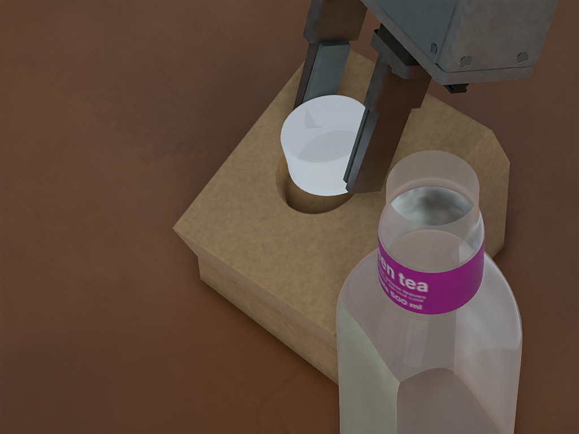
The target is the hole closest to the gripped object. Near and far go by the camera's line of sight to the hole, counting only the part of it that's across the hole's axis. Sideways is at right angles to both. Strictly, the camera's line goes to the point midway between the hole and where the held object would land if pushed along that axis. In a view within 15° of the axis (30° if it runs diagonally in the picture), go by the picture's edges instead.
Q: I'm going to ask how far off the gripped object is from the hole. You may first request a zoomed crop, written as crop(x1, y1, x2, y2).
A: crop(180, 10, 430, 260)
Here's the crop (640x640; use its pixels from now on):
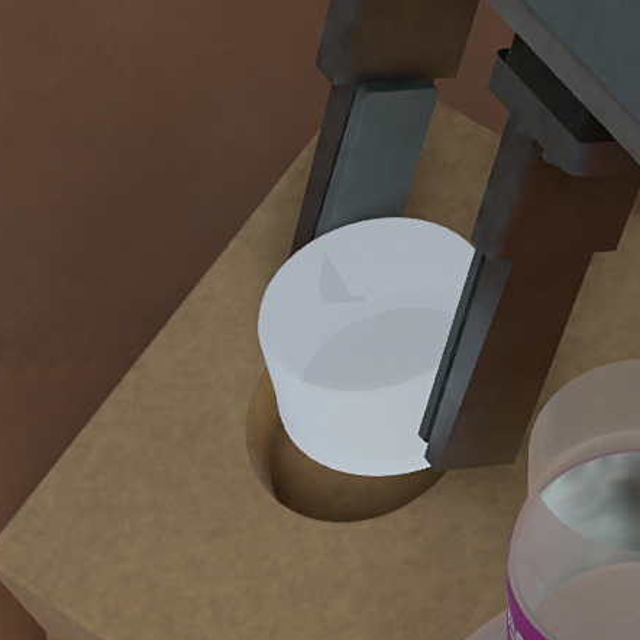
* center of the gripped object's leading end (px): (397, 383)
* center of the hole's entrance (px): (360, 412)
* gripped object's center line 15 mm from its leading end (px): (379, 323)
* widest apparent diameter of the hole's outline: 244 px
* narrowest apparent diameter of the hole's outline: 203 px
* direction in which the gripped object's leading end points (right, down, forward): [0.21, 0.64, 0.73]
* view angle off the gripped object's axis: 43.8°
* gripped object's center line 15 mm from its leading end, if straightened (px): (368, 342)
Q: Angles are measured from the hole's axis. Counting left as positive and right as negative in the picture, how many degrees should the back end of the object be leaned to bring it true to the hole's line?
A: 12.8°
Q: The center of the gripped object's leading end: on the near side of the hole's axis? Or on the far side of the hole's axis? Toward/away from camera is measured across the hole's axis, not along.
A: near side
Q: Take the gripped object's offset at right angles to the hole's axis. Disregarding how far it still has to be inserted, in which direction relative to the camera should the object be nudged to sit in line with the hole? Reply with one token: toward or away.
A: away
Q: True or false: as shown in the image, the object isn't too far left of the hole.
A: True
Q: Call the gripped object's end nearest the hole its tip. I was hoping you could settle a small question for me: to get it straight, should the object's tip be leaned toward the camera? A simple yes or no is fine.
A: No
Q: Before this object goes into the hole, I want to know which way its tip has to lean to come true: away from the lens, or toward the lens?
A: Away from the lens
